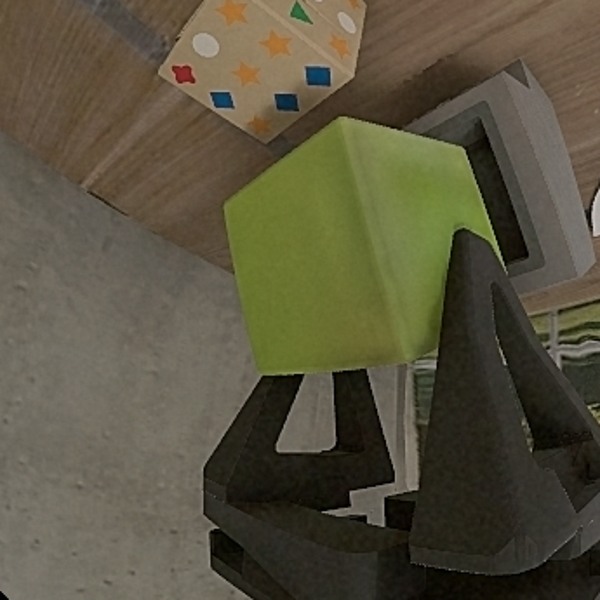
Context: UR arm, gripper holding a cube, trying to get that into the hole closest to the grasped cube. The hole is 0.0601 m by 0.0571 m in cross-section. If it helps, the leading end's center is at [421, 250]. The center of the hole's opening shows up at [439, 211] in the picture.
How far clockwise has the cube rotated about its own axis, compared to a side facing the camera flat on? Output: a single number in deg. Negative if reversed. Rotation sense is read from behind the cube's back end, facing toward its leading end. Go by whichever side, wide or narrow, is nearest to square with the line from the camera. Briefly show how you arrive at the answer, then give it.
Across its leading end, its midline runs from [400, 179] to [443, 323]
Square to the camera, that would run from [410, 175] to [432, 325]
So it's rolled about 10° counterclockwise
So: -10

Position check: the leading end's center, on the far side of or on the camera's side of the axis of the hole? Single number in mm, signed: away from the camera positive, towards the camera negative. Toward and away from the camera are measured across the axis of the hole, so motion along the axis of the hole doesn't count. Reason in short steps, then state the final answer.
Leading end at [421, 250], hole at [439, 211]
Gap along the axis ≈ 22.5 mm
Pushed straight in, it lands at [452, 243]
Its miss has a component of 8.6 px towards the camera
Scale that way ≈ 2.18 px/mm
Offset = 8.6 / 2.18 = 3.9 mm
So: -3.9

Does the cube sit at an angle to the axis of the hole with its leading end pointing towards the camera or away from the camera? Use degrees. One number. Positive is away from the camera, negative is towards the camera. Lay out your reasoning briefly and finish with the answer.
Leading end at [421, 250]
50 mm back along its center line: [310, 264]
If it were straight, that would be at [312, 270]
The difference has a component of 0.9 px away from the camera
At about 2.55 px/mm, that's 0.9 / 2.55 = 0.4 mm
Its back end leans asin(0.4 / 50) = 0° that way
So: 0

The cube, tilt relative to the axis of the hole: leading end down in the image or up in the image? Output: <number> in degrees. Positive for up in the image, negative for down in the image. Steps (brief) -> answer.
Leading end at [421, 250]
50 mm back along its center line: [310, 264]
If it were straight, that would be at [312, 270]
The difference has a component of 6.1 px up in the image
At about 3.91 px/mm, that's 6.1 / 3.91 = 1.6 mm
Its back end leans asin(1.6 / 50) = 2° that way, so its leading end points down in the image
So: -2
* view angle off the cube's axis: 34°
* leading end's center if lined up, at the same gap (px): [407, 214]
